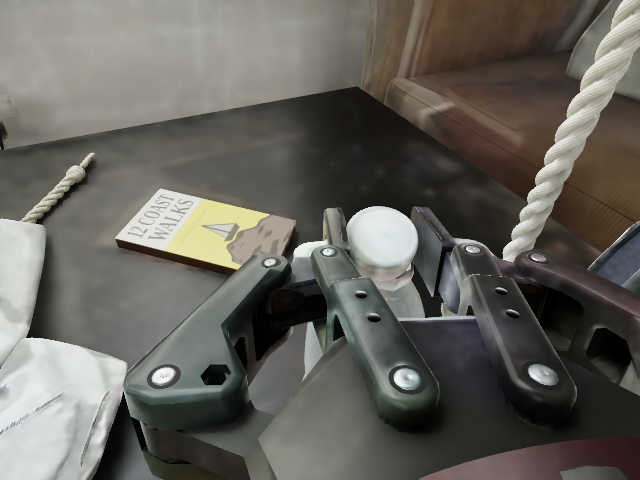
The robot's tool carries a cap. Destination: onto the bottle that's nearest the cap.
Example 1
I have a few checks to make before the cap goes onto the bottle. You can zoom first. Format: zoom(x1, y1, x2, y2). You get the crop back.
zoom(310, 210, 430, 330)
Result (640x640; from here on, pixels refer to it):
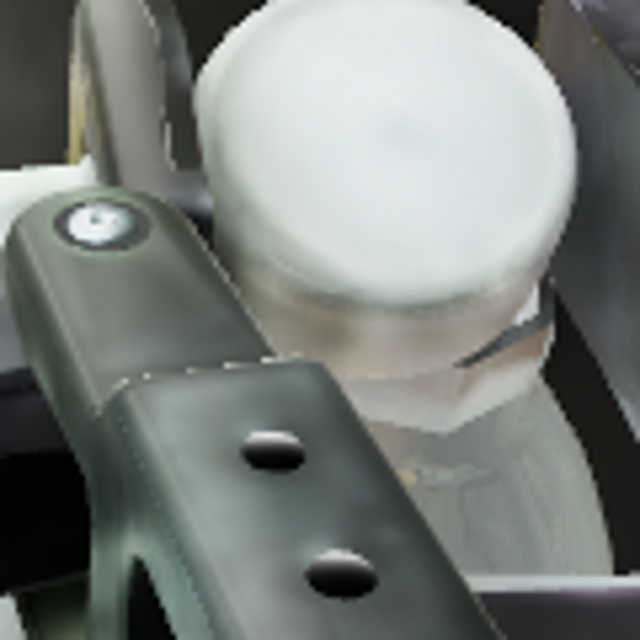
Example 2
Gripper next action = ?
Tilt the cap's upper end 15.5 deg to the far side, pivoting on its bottom. Shift the cap 5.2 mm right and 2.1 mm to the far side. Then slide it straight on.
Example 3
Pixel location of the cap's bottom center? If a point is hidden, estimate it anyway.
(360, 210)
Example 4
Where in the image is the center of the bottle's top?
(417, 251)
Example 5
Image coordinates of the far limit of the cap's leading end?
(405, 64)
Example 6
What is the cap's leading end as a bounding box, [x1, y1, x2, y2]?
[175, 55, 546, 380]
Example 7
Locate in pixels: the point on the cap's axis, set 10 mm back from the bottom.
(379, 145)
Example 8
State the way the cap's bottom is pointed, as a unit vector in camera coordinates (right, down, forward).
[-0.02, 0.51, 0.86]
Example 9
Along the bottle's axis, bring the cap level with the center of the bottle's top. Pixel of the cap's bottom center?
(349, 250)
